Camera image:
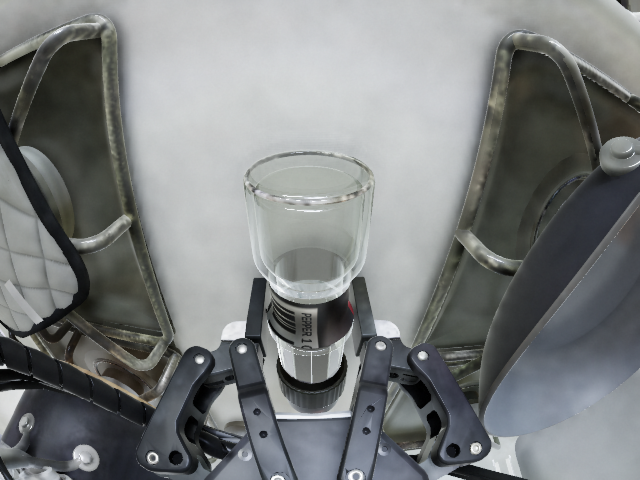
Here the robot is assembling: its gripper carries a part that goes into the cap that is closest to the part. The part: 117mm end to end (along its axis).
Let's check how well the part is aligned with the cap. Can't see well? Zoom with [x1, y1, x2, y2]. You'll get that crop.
[160, 110, 530, 480]
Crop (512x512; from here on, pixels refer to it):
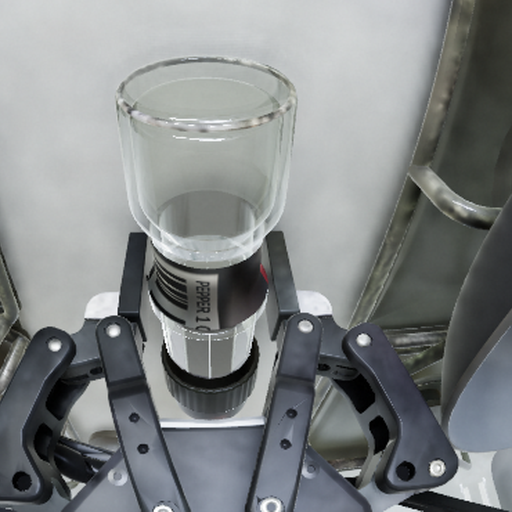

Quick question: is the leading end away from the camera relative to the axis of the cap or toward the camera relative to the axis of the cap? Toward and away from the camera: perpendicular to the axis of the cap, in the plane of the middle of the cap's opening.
away

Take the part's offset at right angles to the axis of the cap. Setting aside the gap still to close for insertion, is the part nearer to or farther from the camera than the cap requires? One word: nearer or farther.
farther

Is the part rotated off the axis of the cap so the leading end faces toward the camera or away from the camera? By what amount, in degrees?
away, 3.9 deg

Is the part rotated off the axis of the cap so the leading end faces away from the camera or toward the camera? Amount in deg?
away, 3.9 deg

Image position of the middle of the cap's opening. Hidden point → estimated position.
(210, 350)

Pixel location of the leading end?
(209, 342)

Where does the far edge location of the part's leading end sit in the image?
(208, 308)

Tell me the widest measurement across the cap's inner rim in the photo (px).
89 px

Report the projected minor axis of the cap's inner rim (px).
71 px

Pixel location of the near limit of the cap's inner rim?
(210, 389)

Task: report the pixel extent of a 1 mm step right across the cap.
2.3

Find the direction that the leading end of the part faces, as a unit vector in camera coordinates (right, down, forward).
[-0.02, 0.81, 0.58]

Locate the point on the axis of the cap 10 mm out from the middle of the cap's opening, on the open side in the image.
(210, 337)

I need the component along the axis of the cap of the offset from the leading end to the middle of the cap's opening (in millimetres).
3.5 mm

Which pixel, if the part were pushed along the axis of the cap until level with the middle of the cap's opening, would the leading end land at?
(209, 346)
